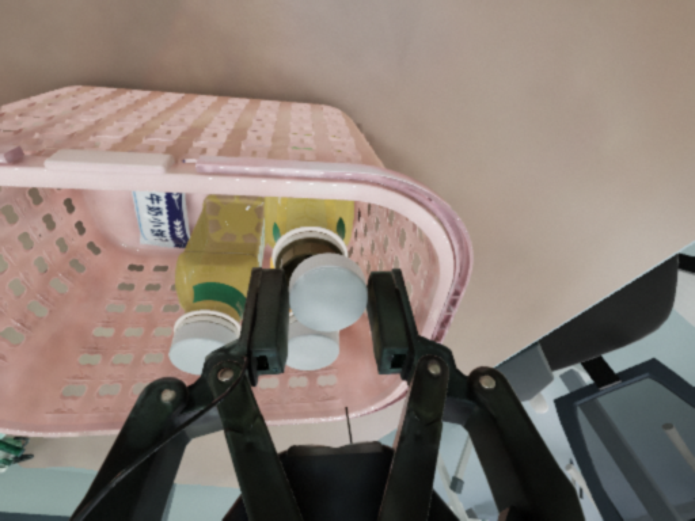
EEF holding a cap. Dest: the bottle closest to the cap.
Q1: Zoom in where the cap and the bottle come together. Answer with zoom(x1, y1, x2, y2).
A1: zoom(250, 210, 400, 360)
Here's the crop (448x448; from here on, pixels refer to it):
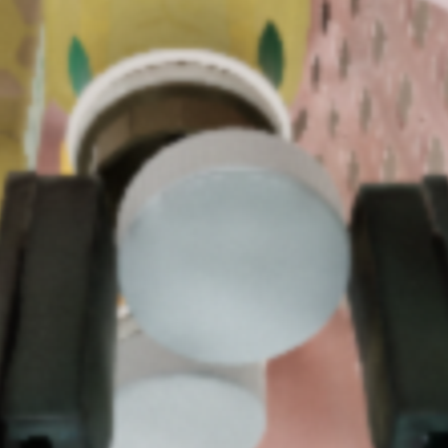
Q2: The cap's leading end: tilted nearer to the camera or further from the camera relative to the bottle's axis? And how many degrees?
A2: further, 13 deg
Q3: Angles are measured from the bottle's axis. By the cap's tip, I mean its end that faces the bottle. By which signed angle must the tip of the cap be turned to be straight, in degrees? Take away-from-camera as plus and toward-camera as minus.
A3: -13°
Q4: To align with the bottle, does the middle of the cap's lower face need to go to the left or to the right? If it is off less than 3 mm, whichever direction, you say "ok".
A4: left
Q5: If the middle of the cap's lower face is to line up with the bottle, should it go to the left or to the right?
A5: left
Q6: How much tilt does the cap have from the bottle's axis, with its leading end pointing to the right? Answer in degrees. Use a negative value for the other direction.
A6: 0
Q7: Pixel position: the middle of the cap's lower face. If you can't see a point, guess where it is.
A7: [231, 230]
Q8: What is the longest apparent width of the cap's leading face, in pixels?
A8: 228 px
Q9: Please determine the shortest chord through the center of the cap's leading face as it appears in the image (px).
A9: 195 px
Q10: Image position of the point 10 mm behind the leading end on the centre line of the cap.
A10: [235, 263]
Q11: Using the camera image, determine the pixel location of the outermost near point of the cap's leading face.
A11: [226, 127]
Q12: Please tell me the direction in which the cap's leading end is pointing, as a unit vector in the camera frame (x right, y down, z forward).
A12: [-0.10, -0.45, 0.89]
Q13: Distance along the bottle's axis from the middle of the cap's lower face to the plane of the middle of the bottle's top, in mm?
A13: 8.5 mm
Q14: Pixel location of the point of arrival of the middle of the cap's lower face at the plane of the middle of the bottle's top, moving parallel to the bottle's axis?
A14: [228, 197]
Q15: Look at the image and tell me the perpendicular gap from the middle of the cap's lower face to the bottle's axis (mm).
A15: 8.1 mm
